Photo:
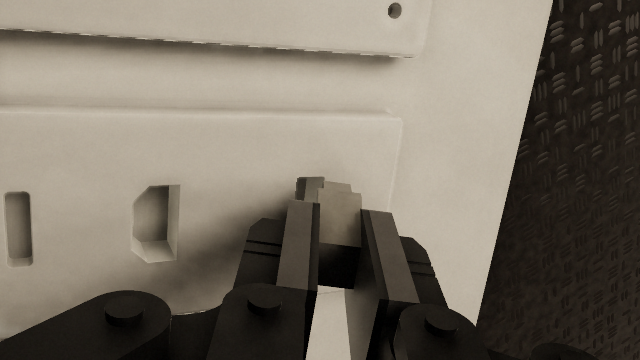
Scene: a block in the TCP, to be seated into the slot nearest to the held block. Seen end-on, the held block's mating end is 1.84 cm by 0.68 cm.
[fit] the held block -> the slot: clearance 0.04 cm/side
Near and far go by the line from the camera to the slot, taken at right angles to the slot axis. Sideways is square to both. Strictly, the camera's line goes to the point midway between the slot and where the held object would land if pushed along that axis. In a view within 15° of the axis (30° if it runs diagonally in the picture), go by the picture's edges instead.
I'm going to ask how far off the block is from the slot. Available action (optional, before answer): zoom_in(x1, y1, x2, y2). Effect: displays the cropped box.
zoom_in(240, 100, 460, 320)
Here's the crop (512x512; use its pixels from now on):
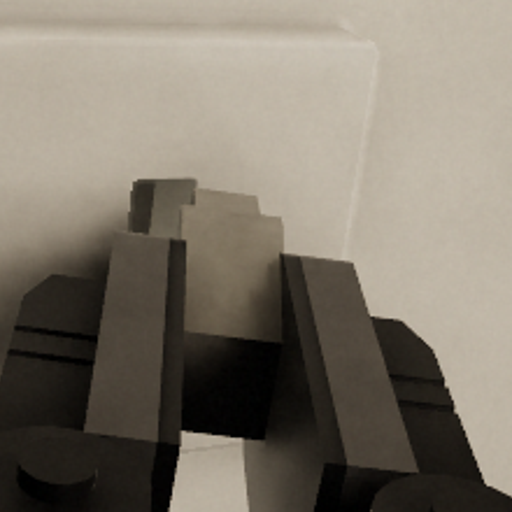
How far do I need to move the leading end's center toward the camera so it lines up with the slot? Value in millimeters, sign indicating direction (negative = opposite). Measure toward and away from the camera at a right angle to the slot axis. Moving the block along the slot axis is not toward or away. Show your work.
Leading end at [212, 273], slot at [155, 264]
Gap along the axis ≈ 5.9 mm
Pushed straight in, it lands at [188, 251]
Its miss has a component of 15.4 px away from the camera
Scale that way ≈ 7.57 px/mm
Offset = 15.4 / 7.57 = 2.0 mm
Answer: +2.0
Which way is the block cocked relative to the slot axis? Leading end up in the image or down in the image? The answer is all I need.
Up
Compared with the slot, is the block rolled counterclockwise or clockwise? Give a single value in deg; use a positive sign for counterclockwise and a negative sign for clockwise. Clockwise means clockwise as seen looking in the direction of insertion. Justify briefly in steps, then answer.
Across its leading end, its midline runs from [180, 268] to [243, 277]
Matched to the slot, that would run from [180, 269] to [243, 276]
So it's rolled about 1° clockwise
Answer: -1
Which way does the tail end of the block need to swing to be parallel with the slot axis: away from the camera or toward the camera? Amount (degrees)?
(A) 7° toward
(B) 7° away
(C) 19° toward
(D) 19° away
D
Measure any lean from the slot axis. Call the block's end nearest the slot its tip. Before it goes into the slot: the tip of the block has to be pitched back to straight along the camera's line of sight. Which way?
Toward the lens
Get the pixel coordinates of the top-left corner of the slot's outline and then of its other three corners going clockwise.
[133, 180], [197, 178], [176, 342], [114, 348]
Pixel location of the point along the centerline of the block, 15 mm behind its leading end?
[217, 334]
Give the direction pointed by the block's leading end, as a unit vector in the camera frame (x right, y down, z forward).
[-0.02, -0.33, 0.94]
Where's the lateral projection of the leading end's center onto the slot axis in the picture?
[178, 286]
